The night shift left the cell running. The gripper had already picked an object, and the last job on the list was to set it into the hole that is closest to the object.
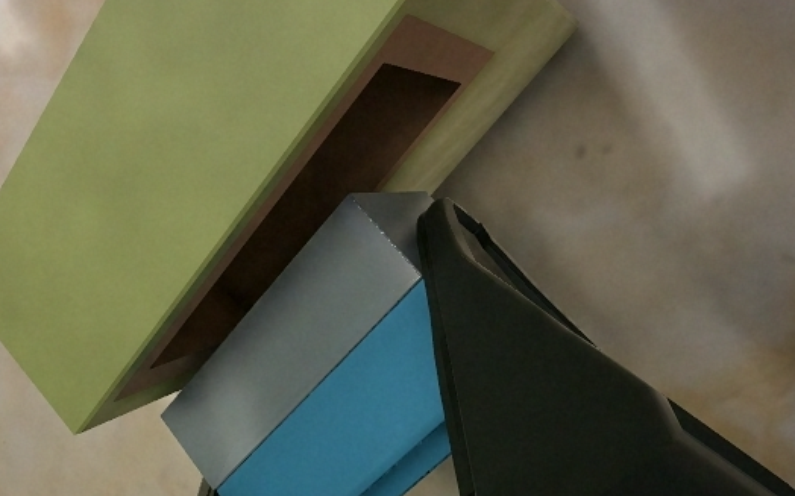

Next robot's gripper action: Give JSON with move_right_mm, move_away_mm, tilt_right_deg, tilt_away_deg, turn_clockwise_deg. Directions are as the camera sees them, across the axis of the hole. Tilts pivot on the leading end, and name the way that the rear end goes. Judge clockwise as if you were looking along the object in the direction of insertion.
{"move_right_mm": 12.1, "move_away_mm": -21.7, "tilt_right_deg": 3, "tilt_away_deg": 2, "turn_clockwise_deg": 1}
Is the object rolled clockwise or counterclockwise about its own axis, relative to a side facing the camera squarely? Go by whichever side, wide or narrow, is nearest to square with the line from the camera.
Counterclockwise
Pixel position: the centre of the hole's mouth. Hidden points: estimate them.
[307, 224]
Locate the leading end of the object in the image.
[292, 302]
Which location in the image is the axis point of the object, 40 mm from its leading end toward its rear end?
[419, 459]
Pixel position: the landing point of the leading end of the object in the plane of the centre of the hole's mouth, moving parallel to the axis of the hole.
[282, 291]
